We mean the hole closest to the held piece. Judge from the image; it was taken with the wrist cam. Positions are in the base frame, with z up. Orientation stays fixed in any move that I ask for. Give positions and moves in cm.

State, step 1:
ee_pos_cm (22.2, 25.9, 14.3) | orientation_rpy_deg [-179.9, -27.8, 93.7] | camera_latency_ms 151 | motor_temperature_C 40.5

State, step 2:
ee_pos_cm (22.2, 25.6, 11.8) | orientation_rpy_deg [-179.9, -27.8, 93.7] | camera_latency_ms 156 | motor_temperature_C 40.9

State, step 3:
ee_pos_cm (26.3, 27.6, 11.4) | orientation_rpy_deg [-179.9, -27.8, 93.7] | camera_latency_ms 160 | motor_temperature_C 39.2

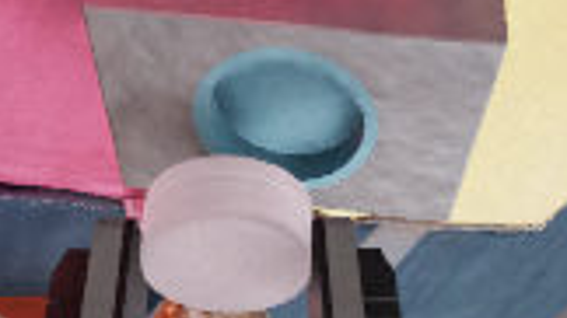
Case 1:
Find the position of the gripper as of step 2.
(22.2, 25.6, 11.8)

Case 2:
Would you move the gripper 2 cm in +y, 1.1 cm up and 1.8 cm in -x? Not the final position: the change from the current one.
(-1.8, 2.0, 1.1)
